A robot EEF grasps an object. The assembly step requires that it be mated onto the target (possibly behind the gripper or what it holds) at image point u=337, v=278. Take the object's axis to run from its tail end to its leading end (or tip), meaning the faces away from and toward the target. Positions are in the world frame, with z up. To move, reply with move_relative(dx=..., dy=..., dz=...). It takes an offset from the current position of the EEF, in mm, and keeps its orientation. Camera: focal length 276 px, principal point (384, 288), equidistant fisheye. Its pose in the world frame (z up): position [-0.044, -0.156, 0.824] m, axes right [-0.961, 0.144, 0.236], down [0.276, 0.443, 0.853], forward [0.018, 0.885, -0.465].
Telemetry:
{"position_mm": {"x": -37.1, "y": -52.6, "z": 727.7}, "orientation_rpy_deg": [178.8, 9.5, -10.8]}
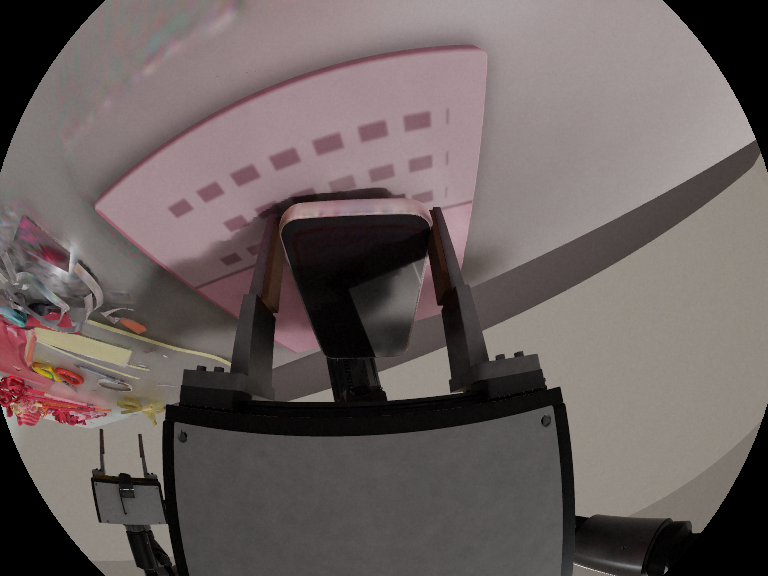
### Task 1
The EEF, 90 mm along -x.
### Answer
move_relative(dx=-90.0, dy=0.0, dz=0.0)
